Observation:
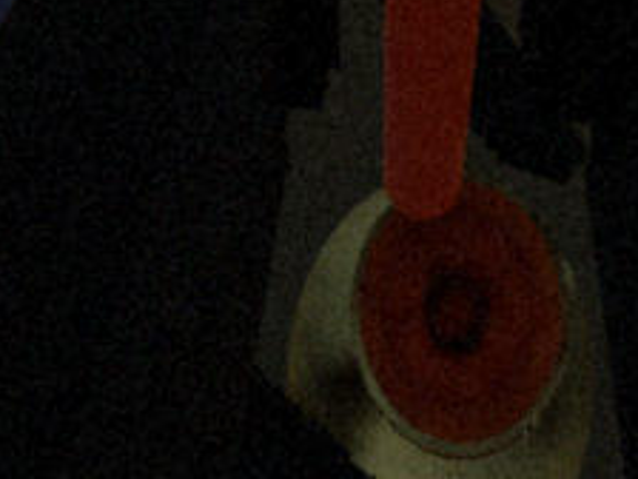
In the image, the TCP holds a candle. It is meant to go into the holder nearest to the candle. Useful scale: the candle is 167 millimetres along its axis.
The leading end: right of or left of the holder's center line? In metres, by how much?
left, 0.0068 m
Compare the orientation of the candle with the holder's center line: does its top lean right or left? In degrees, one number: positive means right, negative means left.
0
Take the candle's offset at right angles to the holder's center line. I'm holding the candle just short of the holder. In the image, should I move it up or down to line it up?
down
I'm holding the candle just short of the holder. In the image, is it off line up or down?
up
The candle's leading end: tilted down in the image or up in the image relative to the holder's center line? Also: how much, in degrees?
down, 11°
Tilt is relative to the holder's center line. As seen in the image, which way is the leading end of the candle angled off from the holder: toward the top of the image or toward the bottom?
bottom
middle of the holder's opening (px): [460, 298]
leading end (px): [422, 177]
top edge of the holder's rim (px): [459, 183]
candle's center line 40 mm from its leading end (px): [432, 9]
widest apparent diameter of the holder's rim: 254 px
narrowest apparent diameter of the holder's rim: 194 px
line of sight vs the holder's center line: 8°
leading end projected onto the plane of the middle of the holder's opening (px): [419, 217]
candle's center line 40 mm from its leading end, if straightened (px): [432, 78]
